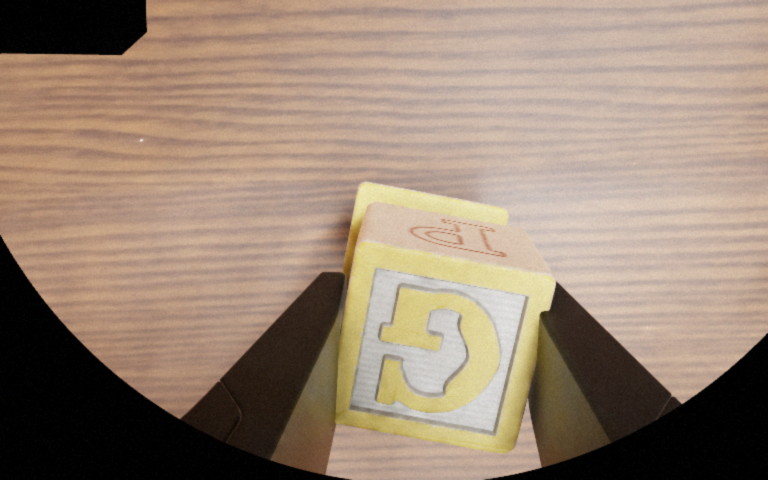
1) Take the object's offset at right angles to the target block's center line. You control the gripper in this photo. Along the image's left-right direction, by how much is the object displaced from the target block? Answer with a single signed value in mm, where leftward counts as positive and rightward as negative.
-2.1 mm
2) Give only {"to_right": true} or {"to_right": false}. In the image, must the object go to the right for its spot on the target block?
{"to_right": false}
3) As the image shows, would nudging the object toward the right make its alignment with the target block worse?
Yes
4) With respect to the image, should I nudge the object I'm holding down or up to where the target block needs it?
up
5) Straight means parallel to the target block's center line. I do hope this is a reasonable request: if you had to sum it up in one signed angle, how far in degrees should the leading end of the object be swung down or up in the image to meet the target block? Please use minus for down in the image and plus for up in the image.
-12°
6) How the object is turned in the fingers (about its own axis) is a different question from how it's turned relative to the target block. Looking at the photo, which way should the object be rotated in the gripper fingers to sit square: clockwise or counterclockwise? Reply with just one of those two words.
counterclockwise
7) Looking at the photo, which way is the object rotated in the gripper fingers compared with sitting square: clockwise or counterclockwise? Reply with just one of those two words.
clockwise
